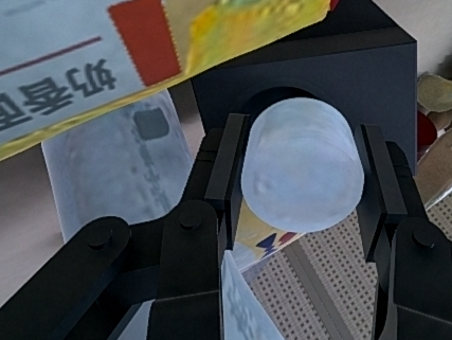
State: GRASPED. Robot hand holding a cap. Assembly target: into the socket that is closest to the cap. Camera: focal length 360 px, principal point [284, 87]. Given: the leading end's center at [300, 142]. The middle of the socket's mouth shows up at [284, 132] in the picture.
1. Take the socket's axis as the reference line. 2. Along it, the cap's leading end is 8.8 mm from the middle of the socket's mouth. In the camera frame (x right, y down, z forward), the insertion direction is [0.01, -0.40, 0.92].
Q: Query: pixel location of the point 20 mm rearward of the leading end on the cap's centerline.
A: [302, 177]
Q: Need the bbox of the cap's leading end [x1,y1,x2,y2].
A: [248, 95, 351, 184]
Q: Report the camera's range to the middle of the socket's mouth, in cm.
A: 14.0 cm
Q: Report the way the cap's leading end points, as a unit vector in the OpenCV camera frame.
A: [0.01, -0.40, 0.92]
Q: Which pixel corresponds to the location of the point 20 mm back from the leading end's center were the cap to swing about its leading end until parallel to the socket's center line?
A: [302, 177]
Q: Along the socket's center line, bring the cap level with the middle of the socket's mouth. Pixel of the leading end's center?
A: [299, 130]
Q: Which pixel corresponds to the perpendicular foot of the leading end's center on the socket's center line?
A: [283, 144]
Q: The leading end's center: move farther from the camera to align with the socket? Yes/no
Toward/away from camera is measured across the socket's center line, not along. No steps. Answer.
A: yes
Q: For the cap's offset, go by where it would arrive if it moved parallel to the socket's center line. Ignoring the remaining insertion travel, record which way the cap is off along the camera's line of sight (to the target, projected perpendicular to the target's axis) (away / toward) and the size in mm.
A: Toward, 0.7 mm
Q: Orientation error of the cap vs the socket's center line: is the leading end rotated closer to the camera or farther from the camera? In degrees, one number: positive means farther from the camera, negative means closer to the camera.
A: -0.2
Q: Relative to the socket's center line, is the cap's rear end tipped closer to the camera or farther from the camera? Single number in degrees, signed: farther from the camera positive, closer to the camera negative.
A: 0.2
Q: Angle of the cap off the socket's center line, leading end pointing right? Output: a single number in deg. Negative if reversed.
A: 0.0
